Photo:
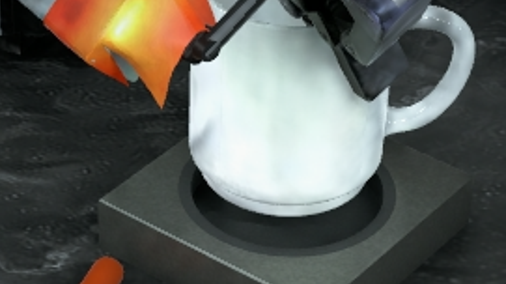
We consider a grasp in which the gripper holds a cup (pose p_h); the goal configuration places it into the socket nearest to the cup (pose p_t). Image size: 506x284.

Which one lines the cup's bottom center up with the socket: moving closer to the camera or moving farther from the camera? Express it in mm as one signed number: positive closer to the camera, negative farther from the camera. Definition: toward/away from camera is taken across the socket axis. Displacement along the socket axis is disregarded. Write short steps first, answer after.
Bottom at (284, 168), socket at (287, 188)
Gap along the axis ≈ 3.0 mm
Pushed straight in, it lands at (283, 174)
Its miss has a component of 14.2 px farther from the camera
Scale that way ≈ 1.49 px/mm
Offset = 14.2 / 1.49 = 9.5 mm
=> 9.5
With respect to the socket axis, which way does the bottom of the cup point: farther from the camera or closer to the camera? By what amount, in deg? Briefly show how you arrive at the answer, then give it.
If it were straight, the cup would be seen about 54° from end-on
It's seen about 54° from end-on
Its top leans 54 - 54 = 0°
=> 0°
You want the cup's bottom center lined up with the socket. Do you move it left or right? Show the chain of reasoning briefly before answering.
Bottom at (284, 168), socket at (287, 188)
Gap along the axis ≈ 3.0 mm
Pushed straight in, it lands at (283, 174)
Its miss has a component of 4.2 px left
Scale that way ≈ 2.5 px/mm
Offset = 4.2 / 2.5 = 1.7 mm
=> right
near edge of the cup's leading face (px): (281, 218)
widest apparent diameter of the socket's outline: 193 px
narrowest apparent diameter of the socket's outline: 115 px
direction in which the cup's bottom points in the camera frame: [-0.03, 0.79, 0.62]
